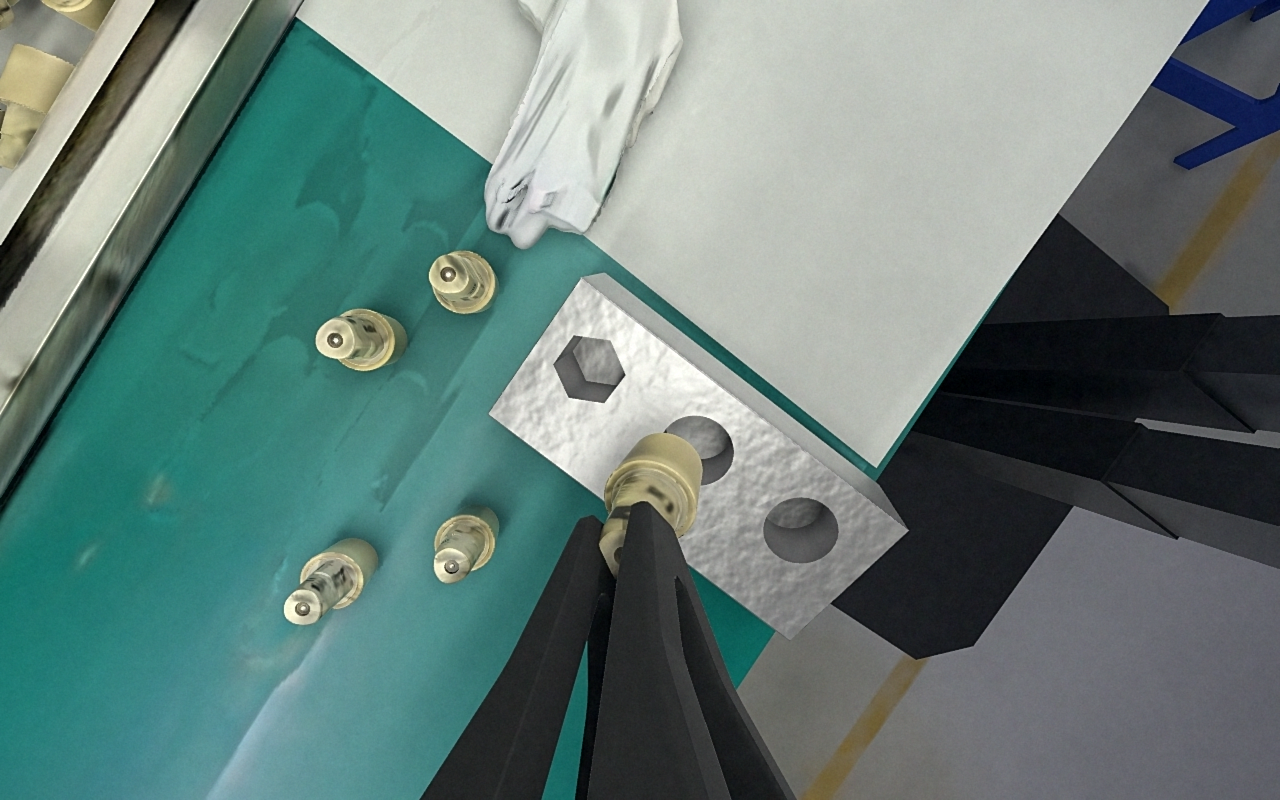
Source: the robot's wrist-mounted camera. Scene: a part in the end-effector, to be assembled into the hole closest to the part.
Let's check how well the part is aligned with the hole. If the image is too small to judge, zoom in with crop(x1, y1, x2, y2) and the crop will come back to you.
crop(550, 310, 760, 520)
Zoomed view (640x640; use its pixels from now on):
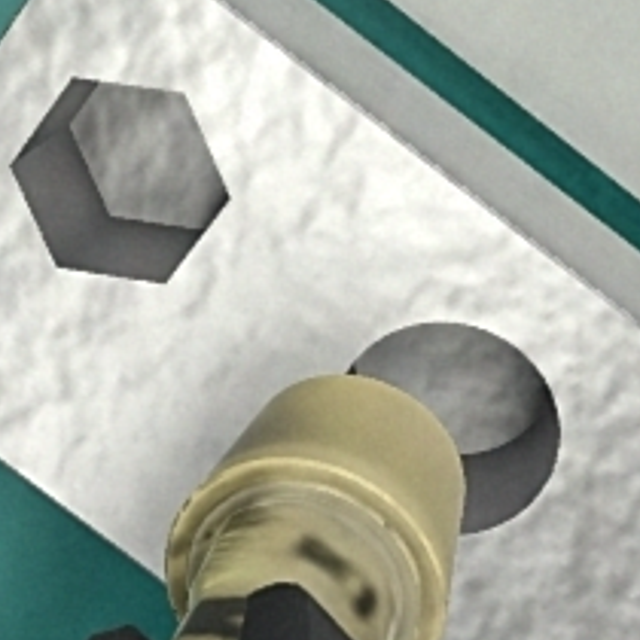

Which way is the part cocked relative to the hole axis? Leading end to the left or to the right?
right

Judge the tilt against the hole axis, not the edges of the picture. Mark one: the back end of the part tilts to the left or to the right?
left

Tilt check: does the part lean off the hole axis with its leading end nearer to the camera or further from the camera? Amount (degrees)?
nearer, 6 degrees

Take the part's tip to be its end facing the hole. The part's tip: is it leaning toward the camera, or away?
toward

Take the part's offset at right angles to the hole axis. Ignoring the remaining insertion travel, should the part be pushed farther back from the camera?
Yes.

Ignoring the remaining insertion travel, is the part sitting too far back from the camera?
No.

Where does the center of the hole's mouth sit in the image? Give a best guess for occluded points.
[445, 430]

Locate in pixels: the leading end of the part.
[352, 476]

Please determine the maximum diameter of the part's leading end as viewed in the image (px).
230 px

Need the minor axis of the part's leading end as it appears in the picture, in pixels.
195 px

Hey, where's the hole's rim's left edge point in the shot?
[332, 407]

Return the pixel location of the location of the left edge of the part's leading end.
[243, 448]

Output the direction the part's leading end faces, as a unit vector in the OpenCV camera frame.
[0.24, -0.34, 0.91]

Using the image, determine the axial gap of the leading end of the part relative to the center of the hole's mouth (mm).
32.9 mm

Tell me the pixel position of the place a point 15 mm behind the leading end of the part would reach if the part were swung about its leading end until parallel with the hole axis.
[333, 547]

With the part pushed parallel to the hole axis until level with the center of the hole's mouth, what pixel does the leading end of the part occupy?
[384, 359]
